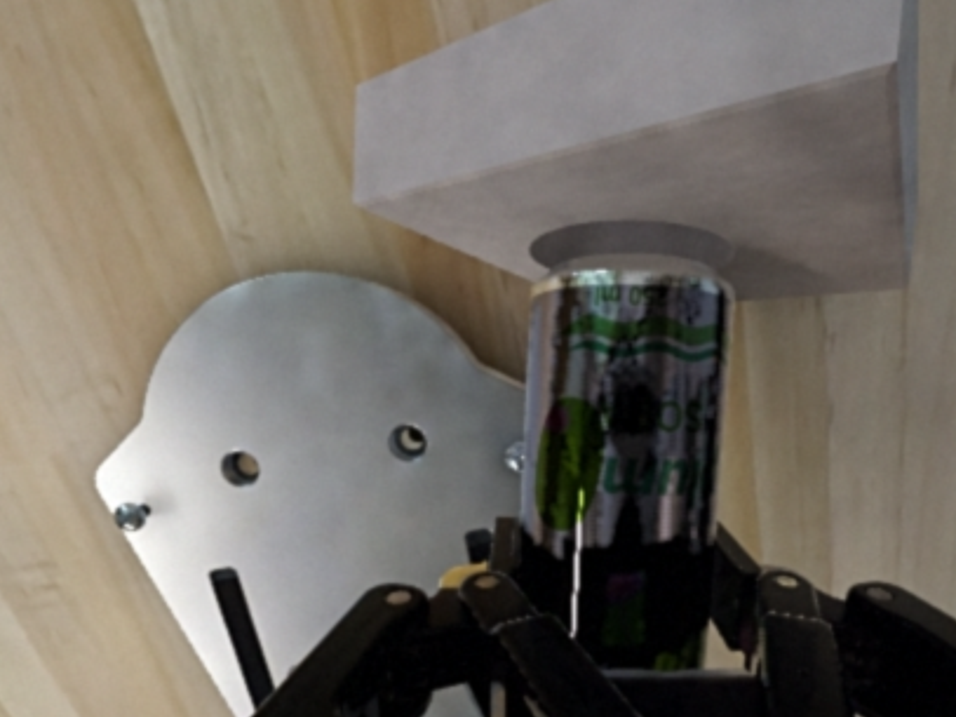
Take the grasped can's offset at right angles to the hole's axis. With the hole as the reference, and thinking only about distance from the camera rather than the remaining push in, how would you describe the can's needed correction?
Further from the camera
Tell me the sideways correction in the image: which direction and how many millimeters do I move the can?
Left, 1.0 mm
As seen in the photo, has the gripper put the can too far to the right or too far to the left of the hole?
It has put it too far to the right.
